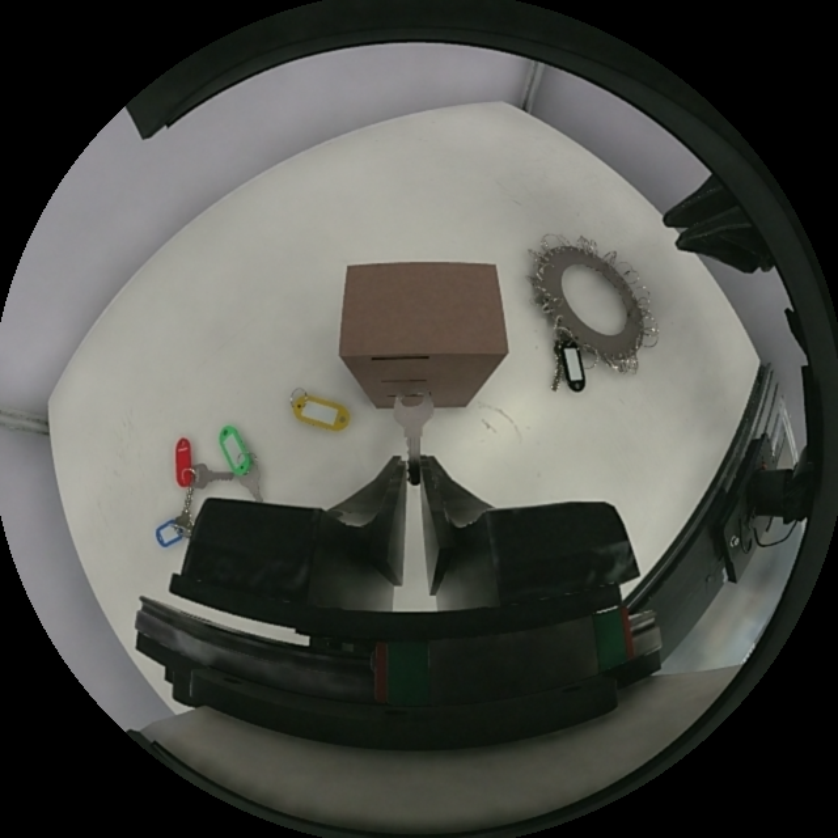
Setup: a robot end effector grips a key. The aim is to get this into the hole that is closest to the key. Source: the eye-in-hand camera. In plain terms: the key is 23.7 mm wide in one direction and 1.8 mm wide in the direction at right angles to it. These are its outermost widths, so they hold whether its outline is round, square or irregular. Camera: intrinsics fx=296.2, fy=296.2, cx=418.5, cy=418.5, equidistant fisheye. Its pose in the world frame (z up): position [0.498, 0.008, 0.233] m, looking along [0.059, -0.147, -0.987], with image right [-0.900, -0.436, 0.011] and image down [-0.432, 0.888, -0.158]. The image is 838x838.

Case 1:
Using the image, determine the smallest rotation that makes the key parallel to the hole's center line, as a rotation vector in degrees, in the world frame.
[1, 0, 0]

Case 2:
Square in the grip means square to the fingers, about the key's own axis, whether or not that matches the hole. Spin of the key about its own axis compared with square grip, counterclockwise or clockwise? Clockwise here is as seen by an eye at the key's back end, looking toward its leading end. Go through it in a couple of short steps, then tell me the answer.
Across its leading end, its midline runs from [398, 391] to [428, 387]
Square in the fingers, that would run from [395, 389] to [429, 389]
So it's rolled about 27° counterclockwise
Final answer: counterclockwise

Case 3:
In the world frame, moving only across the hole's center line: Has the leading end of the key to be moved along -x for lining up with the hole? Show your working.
Move right ≈ -5.0 mm, along [-0.89, -0.45, -0.02]
Move farther from the camera ≈ 0.7 mm, along [0.02, 0.01, -1.00]
x: -5.0 × -0.89 + 0.7 × 0.02 = 4.5 mm
Final answer: no

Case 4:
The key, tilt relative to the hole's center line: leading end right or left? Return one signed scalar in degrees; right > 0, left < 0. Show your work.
Leading end at [412, 389]
50 mm back along its center line: [414, 483]
If it were straight, that would be at [414, 483]
The difference has a component of 0.2 px left
At about 1.93 px/mm, that's 0.2 / 1.93 = 0.1 mm
Its back end leans asin(0.1 / 50) = 0° that way
Final answer: 0

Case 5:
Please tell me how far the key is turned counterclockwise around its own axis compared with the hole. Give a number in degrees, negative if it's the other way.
+27

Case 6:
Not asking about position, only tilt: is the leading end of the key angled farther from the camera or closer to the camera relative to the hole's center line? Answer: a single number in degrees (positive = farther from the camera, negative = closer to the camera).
-1
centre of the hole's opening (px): [403, 380]
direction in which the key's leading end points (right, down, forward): [-0.01, -0.99, 0.15]
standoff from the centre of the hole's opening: 5.1 mm
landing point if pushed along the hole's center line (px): [412, 380]
